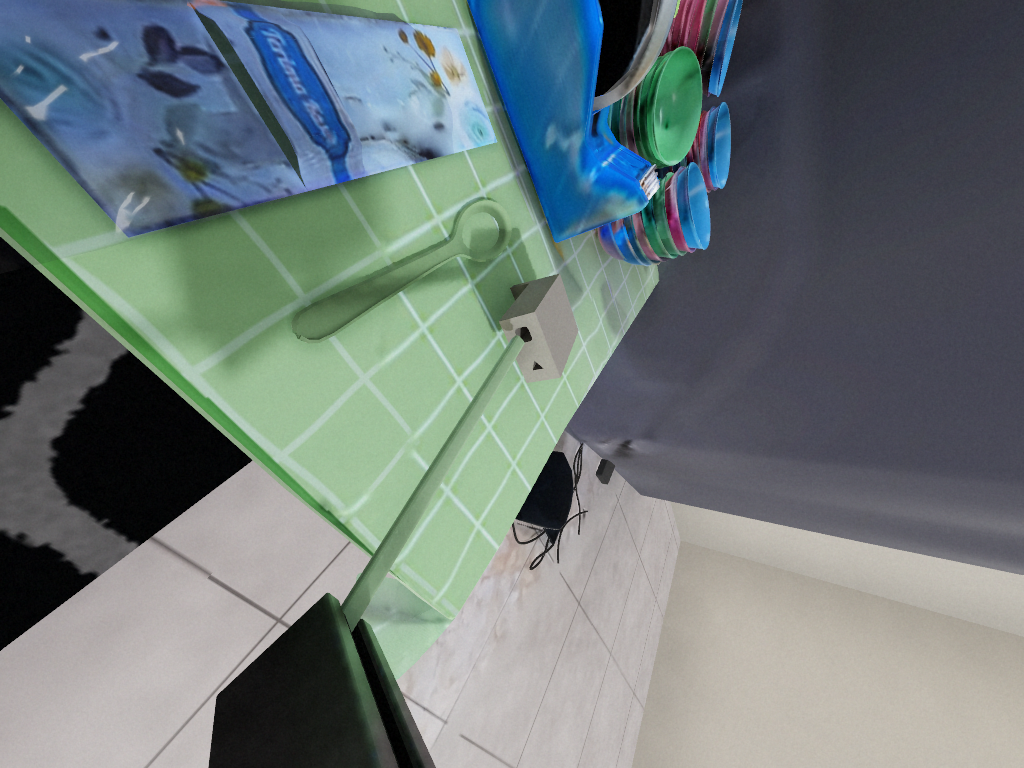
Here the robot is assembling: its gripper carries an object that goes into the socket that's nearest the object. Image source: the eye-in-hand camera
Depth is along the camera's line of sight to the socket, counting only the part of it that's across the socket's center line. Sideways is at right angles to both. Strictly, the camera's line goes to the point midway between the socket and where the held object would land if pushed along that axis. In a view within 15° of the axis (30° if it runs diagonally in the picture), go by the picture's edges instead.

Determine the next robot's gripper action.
Roll the object 21° clockwise, as seen from its rear end. Then slide it straight in.
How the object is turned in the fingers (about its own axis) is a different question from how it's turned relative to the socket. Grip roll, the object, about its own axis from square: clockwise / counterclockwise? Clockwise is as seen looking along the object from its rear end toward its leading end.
counterclockwise
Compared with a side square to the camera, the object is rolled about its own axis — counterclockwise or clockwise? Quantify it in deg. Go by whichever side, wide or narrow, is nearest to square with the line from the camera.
19° clockwise
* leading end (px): (518, 340)
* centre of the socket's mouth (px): (523, 334)
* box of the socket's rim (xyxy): [514, 326, 531, 342]
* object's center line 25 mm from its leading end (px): (502, 365)
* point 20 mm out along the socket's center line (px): (511, 353)
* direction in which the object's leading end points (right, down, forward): [0.31, -0.58, 0.75]
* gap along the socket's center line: 7.8 mm
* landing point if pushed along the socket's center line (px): (522, 333)
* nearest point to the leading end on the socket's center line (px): (519, 341)
